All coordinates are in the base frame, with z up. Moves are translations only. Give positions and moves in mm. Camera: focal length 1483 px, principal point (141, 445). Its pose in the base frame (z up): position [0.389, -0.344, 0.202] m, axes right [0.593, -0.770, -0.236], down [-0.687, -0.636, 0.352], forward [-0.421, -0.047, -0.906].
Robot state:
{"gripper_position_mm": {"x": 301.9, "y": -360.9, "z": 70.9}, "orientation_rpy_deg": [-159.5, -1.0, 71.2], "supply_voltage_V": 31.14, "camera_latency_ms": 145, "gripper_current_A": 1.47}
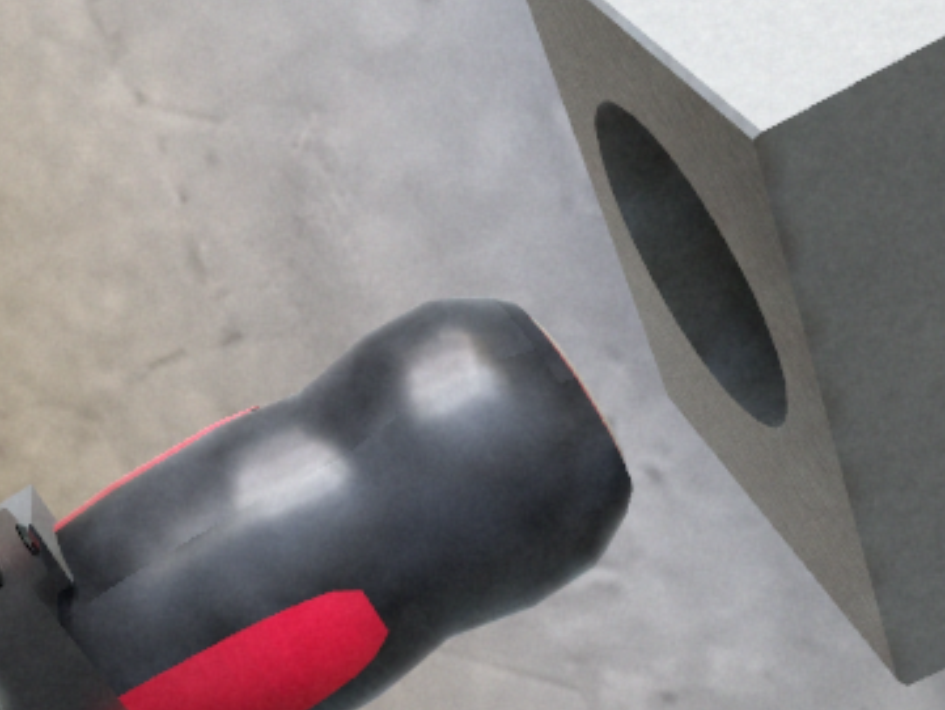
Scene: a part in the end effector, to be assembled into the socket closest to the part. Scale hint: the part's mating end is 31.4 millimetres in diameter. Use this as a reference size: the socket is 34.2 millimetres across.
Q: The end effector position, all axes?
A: {"x": 301.9, "y": -360.9, "z": 70.9}
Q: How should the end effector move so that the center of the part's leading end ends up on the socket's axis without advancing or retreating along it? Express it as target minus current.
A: {"x": 2.8, "y": 5.9, "z": 1.4}
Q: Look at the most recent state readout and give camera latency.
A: 145 ms
